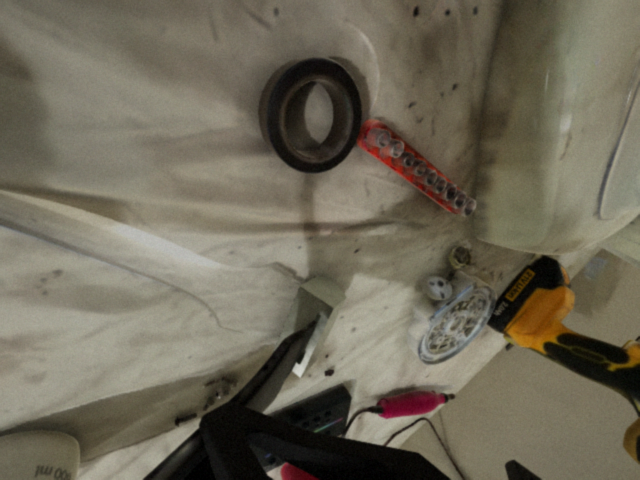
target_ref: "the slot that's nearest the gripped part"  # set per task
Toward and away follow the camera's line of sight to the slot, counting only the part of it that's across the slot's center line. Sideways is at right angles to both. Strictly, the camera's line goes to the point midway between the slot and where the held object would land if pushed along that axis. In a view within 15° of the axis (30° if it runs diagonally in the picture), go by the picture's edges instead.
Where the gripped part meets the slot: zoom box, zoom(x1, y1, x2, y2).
zoom(100, 200, 380, 480)
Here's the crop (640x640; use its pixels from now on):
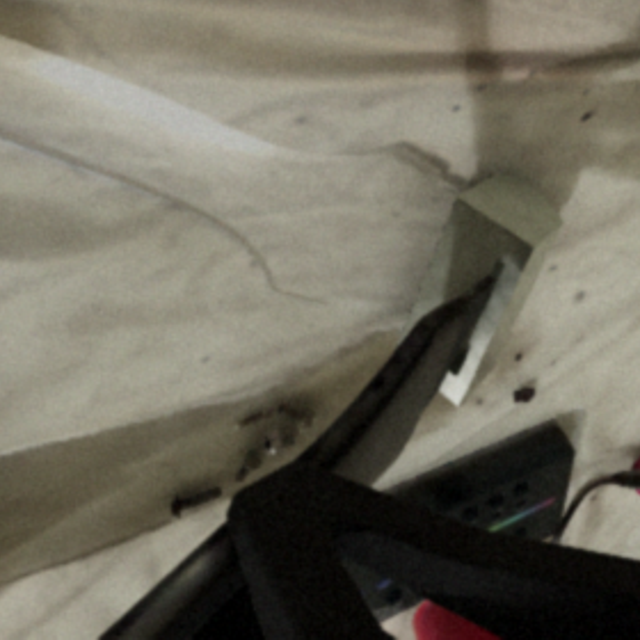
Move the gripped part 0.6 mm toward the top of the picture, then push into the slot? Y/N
No. Swing the gripped part's rear end 11° further from the camera, pivoting on its leading end. Then make that move, and slide it straight in.
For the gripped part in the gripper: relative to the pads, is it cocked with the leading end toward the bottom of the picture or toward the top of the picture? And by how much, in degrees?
4° up
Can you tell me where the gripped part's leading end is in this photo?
(464, 333)
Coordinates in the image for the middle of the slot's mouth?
(475, 319)
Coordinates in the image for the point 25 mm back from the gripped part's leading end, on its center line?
(427, 369)
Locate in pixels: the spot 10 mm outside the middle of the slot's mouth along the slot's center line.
(458, 335)
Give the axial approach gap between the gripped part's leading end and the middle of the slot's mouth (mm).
8.0
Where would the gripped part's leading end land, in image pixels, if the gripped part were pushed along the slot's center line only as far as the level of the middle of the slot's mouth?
(477, 320)
